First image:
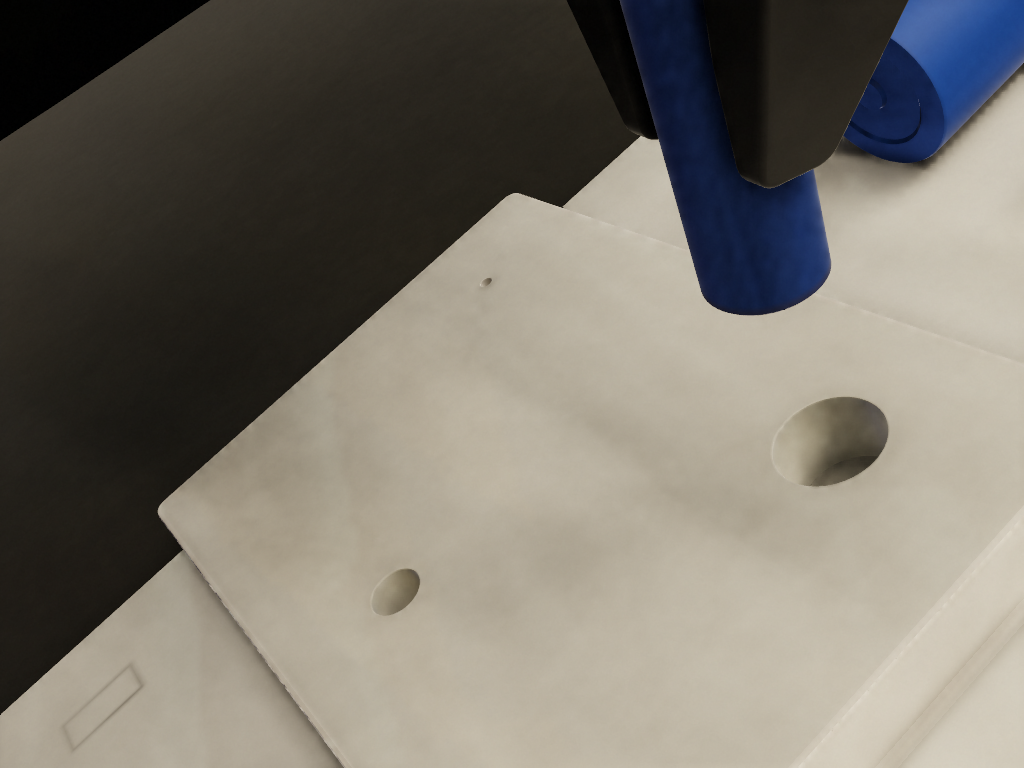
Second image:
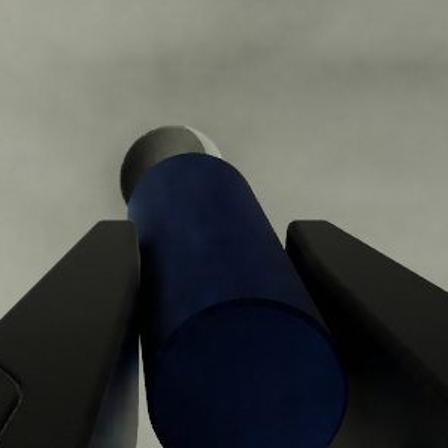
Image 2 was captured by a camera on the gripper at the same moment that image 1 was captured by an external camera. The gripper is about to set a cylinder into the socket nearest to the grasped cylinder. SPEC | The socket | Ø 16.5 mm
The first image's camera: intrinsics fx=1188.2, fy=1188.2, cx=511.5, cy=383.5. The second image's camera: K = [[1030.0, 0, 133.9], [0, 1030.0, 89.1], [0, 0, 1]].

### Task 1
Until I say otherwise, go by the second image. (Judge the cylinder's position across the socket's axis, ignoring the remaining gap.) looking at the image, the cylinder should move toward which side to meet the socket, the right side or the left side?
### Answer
the right side

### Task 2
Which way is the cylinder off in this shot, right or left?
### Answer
It's off to the left.

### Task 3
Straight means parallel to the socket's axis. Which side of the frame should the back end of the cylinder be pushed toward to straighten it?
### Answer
Right

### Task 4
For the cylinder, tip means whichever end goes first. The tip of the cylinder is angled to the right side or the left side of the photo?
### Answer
It is angled to the right side.

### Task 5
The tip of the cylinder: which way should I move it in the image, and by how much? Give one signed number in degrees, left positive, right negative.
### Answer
4.9°

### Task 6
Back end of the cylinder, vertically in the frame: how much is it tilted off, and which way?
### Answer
7.9°, down

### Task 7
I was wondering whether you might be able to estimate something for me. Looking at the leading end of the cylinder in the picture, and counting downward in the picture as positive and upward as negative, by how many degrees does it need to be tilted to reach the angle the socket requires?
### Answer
+7.9°

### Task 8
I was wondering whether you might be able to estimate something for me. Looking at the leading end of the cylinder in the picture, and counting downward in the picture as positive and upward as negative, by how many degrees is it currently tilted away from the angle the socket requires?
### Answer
-7.9°
